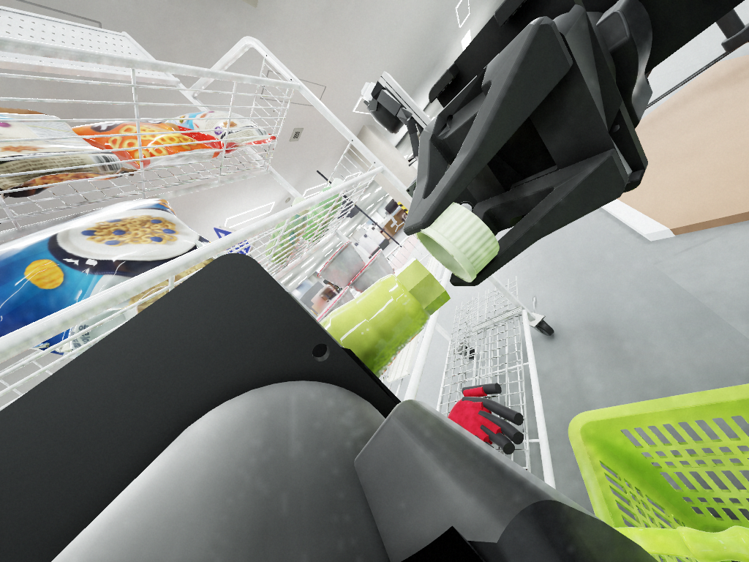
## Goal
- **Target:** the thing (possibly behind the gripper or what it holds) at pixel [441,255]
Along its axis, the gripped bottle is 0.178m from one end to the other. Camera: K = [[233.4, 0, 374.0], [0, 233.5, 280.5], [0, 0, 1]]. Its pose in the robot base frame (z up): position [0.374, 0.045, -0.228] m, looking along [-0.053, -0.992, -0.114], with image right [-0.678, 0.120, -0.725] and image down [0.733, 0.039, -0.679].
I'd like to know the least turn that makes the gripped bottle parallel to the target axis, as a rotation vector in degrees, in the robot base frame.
[1, 4, 1]
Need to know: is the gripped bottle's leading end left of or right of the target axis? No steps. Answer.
Right
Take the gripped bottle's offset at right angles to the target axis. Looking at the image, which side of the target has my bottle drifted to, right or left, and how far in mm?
Right, 3.5 mm
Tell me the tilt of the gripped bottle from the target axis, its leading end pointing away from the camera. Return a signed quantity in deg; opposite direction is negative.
0
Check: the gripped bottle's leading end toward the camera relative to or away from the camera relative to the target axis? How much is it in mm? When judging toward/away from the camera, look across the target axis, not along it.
Unclear from this view: somewhere between 13.0 mm away and 23.0 mm away. I'd look again from closer, or from another side.
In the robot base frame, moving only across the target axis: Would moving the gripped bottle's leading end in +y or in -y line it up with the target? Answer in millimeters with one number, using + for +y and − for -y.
+13.3
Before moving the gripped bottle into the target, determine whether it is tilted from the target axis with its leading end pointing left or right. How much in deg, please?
4 degrees right
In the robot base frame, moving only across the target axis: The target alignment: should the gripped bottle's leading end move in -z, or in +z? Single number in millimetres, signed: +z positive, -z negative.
+7.3
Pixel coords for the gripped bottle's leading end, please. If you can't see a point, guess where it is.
(431, 277)
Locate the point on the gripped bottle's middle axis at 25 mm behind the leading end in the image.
(392, 311)
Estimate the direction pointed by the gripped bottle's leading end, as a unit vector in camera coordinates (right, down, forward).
[0.74, -0.67, -0.10]
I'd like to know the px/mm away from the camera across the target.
0.4
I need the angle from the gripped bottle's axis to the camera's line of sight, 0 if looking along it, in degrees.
85
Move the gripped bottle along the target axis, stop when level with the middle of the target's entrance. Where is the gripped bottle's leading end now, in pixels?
(443, 264)
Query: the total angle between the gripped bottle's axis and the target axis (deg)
4
